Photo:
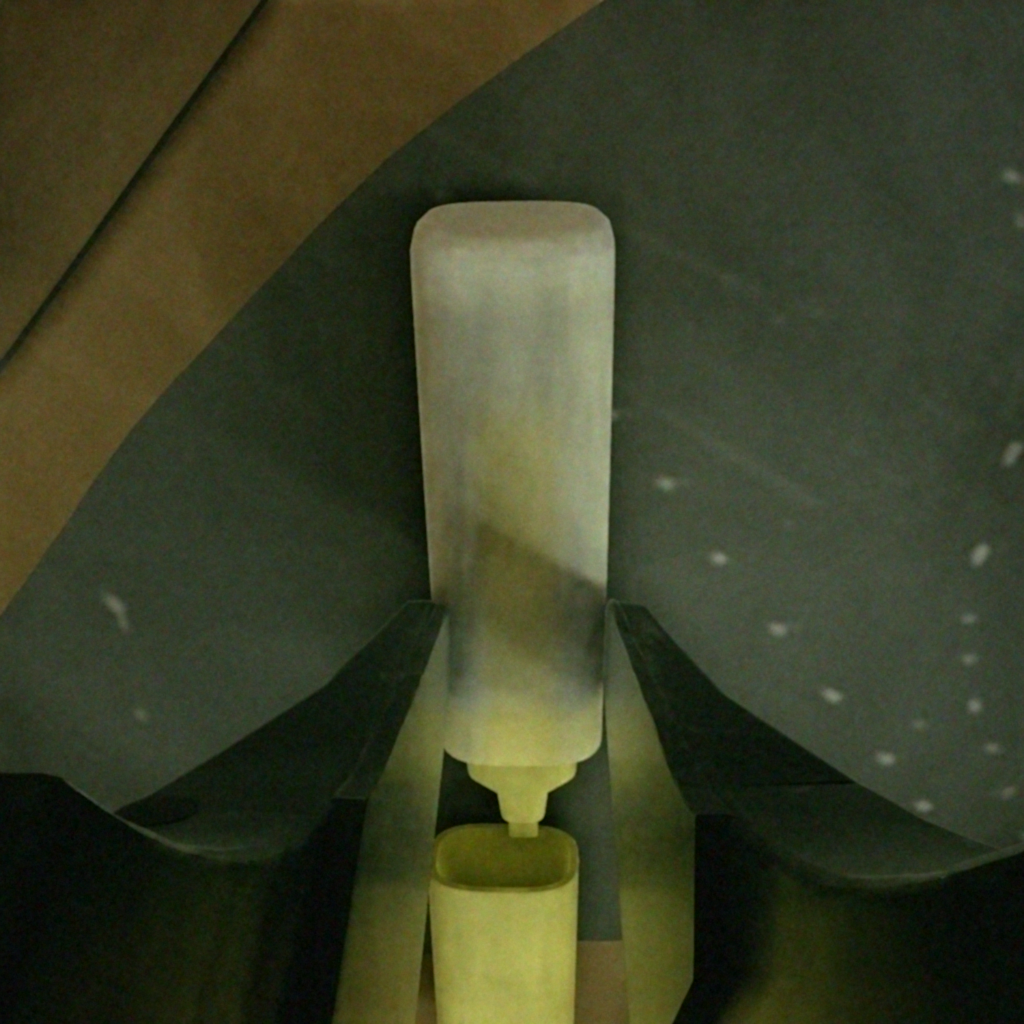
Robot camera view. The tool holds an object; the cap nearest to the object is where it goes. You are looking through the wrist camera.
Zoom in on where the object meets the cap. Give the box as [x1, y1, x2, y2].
[340, 600, 700, 960]
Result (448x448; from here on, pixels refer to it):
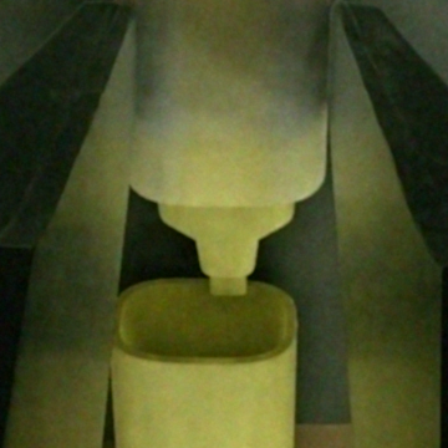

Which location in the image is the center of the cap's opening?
[203, 319]

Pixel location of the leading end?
[228, 291]

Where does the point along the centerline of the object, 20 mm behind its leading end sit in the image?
[226, 177]

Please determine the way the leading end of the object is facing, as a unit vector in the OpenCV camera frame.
[0.02, 0.84, 0.54]

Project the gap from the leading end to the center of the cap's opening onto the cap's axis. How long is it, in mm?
2.3 mm

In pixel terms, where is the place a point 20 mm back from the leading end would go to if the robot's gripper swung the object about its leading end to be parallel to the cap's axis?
[227, 162]

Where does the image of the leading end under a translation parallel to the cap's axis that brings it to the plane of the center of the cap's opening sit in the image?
[228, 305]

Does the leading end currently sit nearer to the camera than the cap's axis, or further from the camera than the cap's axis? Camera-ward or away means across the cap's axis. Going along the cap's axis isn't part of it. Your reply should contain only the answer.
further

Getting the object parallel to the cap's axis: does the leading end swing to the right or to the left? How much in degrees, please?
left, 0.5°

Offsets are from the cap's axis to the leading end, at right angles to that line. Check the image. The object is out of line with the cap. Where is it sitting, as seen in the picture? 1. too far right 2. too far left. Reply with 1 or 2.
1

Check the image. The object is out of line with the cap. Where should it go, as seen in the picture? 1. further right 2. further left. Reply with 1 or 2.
2

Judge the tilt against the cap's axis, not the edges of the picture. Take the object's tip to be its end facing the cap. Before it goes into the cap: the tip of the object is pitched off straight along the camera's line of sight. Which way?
Away from the lens

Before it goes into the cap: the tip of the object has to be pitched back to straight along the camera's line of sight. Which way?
Toward the lens
